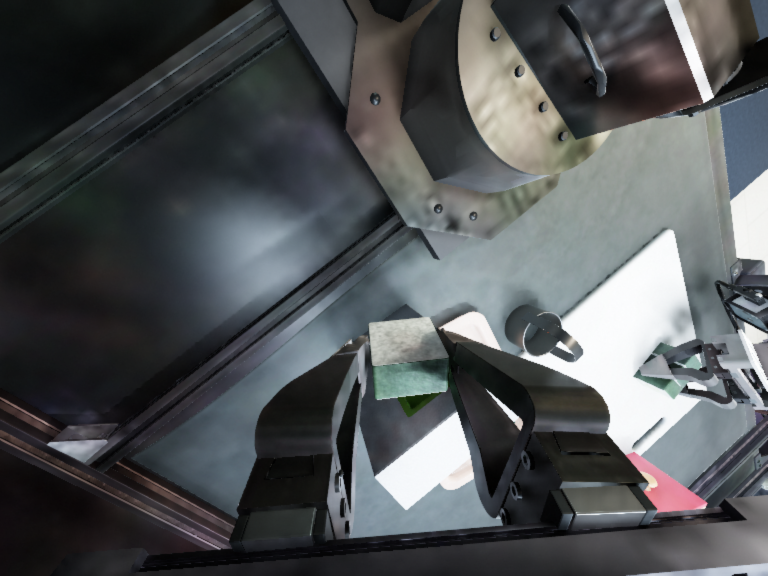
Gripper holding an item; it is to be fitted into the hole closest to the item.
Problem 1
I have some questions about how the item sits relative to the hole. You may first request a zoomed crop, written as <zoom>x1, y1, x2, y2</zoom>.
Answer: <zoom>330, 310, 590, 570</zoom>
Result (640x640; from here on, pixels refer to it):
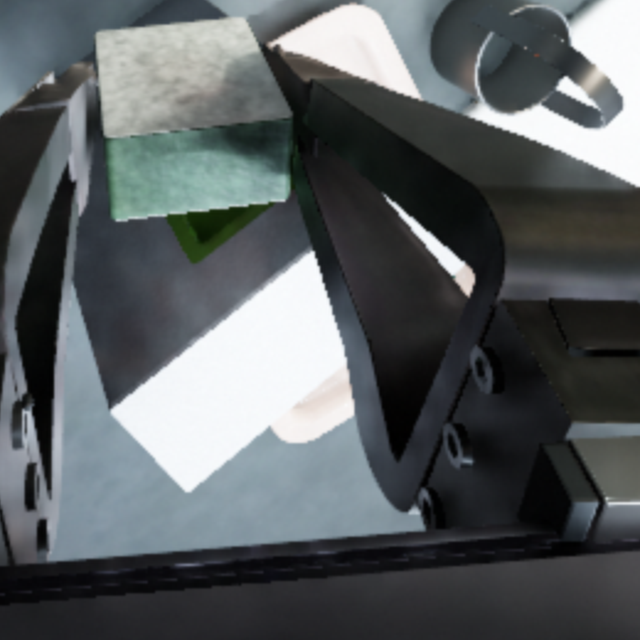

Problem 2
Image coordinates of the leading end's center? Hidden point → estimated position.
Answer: [185, 148]

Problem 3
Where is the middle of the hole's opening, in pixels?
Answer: [226, 158]

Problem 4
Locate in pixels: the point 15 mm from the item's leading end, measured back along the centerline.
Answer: [183, 93]

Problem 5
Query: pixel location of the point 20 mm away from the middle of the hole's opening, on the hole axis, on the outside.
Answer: [192, 107]

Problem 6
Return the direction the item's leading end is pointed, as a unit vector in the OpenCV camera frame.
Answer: [0.06, 0.91, 0.41]

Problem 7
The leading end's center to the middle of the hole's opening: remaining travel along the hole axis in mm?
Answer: 30 mm

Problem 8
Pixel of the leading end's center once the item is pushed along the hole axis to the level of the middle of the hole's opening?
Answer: [243, 232]

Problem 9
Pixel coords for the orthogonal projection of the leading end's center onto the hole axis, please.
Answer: [175, 81]

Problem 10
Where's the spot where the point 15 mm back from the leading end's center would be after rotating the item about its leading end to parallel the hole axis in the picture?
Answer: [152, 100]

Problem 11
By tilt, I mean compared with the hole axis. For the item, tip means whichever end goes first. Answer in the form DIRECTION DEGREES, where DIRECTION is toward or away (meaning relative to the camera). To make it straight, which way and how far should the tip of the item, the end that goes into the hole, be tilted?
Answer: toward 9

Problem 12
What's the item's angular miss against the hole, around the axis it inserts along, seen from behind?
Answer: 14 degrees clockwise

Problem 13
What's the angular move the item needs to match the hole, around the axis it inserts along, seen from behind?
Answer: 14 degrees counterclockwise

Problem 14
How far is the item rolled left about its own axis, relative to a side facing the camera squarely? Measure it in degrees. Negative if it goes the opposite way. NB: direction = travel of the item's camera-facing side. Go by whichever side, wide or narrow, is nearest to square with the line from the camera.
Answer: -9

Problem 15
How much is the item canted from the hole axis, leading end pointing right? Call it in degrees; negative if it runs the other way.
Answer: -25

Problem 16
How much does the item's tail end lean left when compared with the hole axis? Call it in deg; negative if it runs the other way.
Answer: -25

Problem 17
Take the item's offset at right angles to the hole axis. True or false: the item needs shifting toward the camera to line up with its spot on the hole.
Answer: False

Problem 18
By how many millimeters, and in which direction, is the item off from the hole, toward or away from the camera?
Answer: 24 mm toward the camera

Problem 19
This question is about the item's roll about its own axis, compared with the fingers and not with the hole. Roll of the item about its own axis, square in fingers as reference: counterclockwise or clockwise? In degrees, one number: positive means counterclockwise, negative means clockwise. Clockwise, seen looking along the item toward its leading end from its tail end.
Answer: 3

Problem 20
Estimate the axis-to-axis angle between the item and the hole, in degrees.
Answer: 27
